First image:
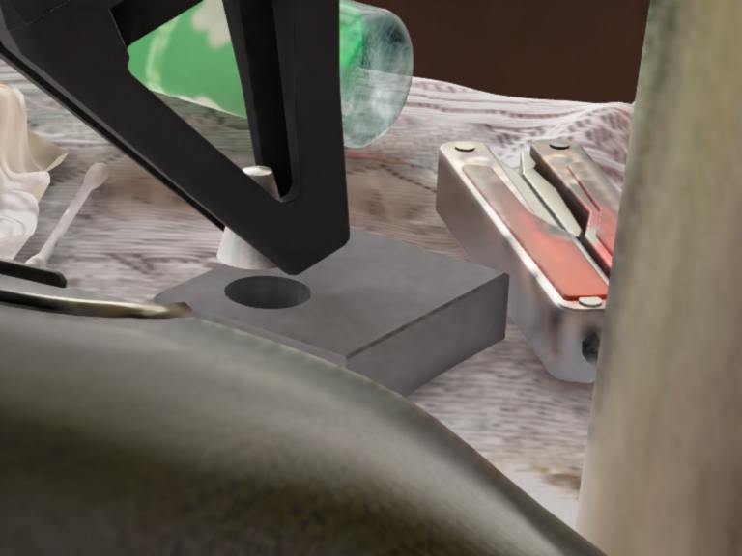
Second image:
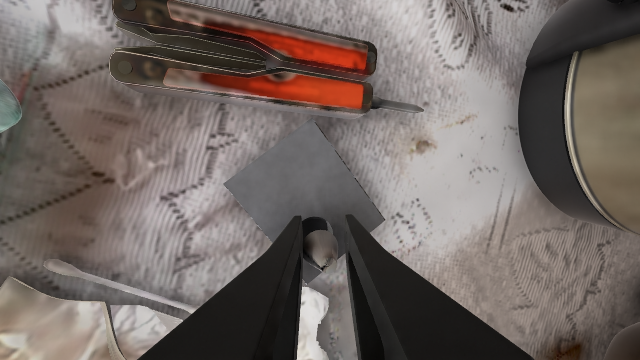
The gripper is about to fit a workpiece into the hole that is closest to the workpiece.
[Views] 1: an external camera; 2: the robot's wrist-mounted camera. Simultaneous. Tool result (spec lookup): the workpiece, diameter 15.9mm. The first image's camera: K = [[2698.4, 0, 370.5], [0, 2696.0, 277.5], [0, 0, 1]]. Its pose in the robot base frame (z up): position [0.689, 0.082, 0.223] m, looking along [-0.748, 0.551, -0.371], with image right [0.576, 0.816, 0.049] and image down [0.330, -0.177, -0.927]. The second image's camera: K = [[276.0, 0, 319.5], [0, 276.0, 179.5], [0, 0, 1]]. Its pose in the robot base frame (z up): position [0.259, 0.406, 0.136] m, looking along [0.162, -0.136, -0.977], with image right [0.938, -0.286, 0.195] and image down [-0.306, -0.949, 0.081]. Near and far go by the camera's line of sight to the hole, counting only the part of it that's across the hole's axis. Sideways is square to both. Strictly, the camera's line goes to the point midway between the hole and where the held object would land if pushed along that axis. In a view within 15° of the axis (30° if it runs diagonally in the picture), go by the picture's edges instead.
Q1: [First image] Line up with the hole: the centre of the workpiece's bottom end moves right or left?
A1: Right
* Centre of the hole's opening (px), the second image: (314, 235)
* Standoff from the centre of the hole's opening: 8.4 mm
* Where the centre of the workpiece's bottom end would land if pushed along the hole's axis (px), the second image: (316, 242)
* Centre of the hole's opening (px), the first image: (267, 292)
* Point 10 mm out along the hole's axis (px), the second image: (318, 242)
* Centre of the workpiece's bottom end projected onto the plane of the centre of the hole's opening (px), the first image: (255, 295)
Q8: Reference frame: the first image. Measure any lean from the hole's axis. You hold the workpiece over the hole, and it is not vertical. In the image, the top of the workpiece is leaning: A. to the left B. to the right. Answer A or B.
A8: A
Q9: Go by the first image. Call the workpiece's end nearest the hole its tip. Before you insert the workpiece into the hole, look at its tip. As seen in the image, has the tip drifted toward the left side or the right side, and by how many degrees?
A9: The right side, 2 degrees
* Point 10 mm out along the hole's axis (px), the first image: (269, 246)
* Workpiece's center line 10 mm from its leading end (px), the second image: (324, 257)
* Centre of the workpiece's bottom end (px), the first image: (256, 256)
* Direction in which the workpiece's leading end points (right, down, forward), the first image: [-0.02, 0.93, 0.38]
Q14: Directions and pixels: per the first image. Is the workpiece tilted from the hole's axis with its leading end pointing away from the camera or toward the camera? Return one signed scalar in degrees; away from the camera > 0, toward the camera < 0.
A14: 0
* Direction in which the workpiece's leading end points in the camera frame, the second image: [-0.19, -0.11, 0.97]
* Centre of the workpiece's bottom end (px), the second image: (319, 248)
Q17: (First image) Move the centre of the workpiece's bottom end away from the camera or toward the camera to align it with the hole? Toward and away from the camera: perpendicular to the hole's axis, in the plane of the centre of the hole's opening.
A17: Away
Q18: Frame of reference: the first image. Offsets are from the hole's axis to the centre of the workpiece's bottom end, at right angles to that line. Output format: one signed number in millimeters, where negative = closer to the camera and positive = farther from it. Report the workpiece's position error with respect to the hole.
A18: -1.8
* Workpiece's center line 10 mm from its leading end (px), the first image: (256, 210)
